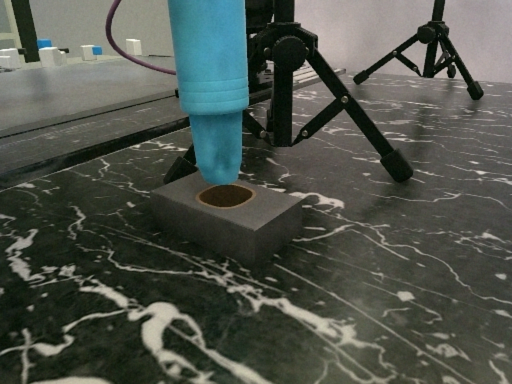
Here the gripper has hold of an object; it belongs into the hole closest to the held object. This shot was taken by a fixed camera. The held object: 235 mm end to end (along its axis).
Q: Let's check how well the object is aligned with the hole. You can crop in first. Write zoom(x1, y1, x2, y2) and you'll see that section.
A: zoom(80, 30, 380, 330)
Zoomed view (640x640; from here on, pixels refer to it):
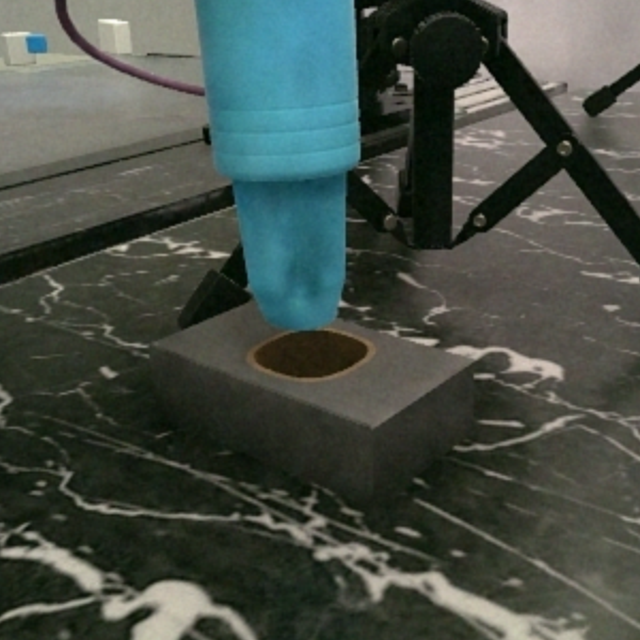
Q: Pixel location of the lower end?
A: (300, 320)
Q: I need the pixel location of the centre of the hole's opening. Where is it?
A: (311, 352)
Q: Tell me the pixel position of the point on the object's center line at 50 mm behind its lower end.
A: (283, 99)
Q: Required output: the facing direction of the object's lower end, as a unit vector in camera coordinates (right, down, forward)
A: [0.04, 0.93, 0.37]
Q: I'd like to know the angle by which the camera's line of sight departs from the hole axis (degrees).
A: 65.2°
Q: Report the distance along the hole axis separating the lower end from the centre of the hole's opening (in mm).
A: 12 mm
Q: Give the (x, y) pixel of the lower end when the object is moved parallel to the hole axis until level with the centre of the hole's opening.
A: (302, 365)
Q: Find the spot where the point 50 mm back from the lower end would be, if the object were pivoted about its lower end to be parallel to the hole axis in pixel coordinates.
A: (289, 100)
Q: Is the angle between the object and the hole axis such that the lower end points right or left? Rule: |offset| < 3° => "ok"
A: ok
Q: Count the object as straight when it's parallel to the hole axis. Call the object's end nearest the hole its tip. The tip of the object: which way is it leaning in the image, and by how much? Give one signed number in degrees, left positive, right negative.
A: -1.6°
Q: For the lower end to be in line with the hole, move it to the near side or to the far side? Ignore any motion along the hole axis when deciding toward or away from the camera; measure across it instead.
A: far side
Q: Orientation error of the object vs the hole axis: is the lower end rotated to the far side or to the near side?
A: near side
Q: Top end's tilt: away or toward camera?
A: away
